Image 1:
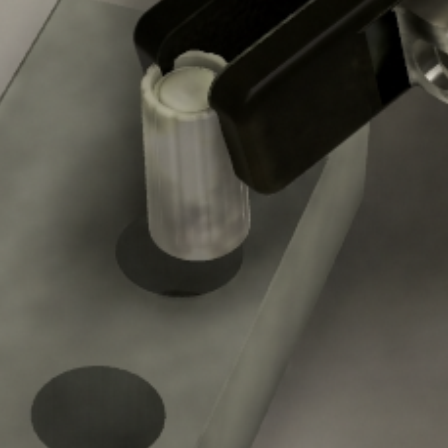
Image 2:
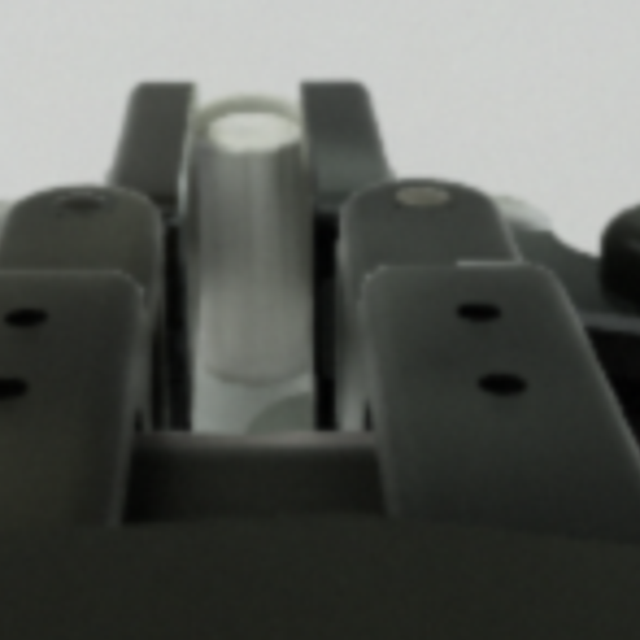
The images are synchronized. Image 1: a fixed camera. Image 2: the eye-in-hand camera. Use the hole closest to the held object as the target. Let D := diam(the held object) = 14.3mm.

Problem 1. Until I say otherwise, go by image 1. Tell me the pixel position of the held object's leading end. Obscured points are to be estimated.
(199, 224)
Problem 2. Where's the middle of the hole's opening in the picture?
(179, 252)
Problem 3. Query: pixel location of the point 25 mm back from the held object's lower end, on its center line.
(191, 98)
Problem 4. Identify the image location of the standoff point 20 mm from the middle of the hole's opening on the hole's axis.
(182, 149)
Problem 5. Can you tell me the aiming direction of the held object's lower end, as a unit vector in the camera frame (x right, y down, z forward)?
[0.07, 0.70, 0.71]
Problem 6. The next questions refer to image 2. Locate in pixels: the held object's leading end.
(257, 349)
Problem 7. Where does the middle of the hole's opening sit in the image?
(324, 446)
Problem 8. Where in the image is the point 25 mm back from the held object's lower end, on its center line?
(250, 145)
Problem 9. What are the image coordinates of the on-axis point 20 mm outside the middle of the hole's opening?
(325, 307)
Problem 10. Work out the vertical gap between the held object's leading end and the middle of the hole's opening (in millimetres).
12.3 mm
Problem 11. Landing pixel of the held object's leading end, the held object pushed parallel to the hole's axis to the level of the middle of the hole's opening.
(260, 432)
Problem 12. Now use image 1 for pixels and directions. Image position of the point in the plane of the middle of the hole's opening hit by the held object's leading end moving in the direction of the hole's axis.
(197, 287)
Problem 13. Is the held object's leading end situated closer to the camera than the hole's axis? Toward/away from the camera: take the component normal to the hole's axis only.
yes
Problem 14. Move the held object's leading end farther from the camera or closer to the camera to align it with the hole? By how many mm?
farther, 7.1 mm
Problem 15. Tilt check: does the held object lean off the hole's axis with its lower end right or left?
right
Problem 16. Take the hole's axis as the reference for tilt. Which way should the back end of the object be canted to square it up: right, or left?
It should be canted right.
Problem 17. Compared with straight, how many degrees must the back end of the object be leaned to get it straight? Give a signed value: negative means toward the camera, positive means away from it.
+4°
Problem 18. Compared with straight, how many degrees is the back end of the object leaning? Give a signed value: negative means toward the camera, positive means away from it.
-4°
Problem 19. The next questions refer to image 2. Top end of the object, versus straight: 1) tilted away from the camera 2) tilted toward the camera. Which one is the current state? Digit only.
1
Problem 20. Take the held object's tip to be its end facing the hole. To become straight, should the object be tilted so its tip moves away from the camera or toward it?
It should be tilted so its tip moves away from the camera.
